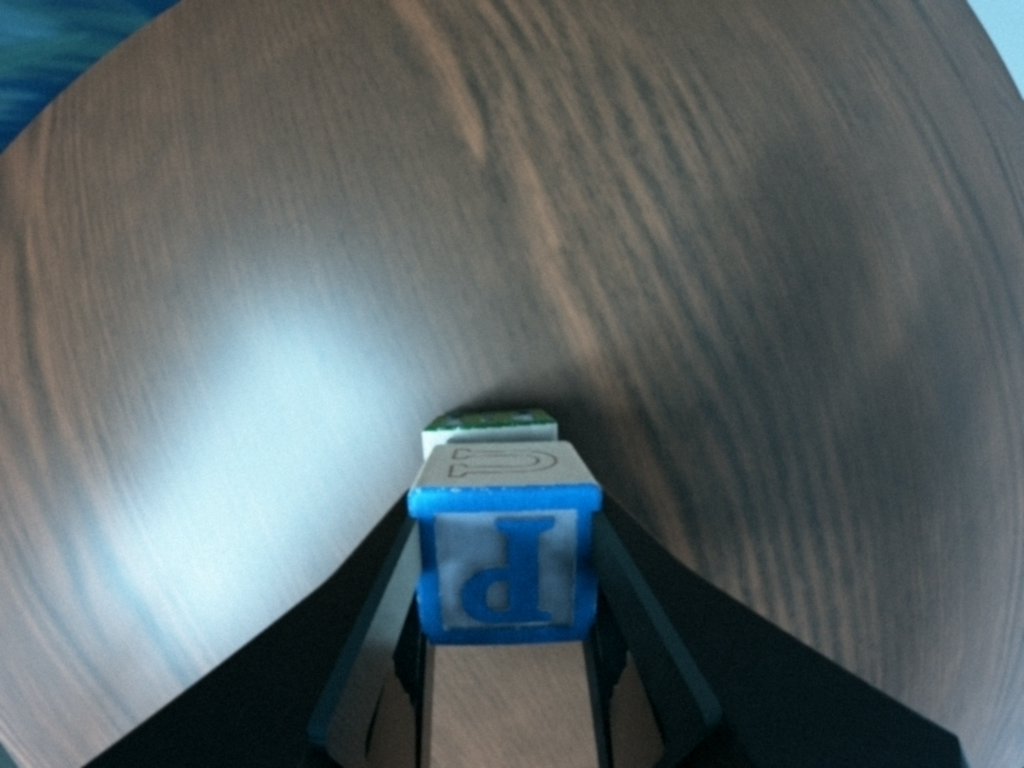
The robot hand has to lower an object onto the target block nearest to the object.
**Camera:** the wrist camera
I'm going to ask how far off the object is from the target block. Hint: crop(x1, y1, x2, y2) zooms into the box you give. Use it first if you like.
crop(330, 320, 620, 610)
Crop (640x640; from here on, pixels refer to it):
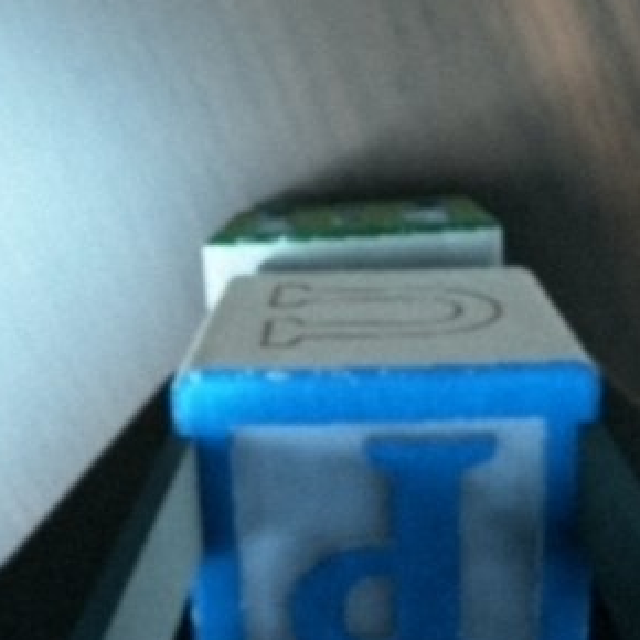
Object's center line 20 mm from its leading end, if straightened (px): [387, 484]
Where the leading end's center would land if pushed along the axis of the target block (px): [380, 407]

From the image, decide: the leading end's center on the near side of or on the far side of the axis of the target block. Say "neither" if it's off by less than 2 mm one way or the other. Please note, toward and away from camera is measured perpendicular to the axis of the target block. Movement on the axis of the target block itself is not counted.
Far side
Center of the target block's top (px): [361, 377]
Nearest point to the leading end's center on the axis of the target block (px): [361, 384]

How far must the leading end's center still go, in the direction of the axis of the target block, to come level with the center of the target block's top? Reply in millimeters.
Hard to tell when looking along the axis: roughly 0 to 11 mm. A look from the side would settle it.
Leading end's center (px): [381, 415]

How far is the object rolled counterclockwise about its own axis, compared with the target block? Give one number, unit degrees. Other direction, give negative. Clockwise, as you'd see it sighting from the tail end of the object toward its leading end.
-2.7

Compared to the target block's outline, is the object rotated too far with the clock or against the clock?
with
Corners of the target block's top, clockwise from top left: [201, 238], [500, 218], [514, 504], [229, 523]

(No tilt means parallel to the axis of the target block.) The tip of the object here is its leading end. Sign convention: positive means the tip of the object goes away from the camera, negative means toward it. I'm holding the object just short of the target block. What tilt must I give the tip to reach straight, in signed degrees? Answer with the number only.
4.5
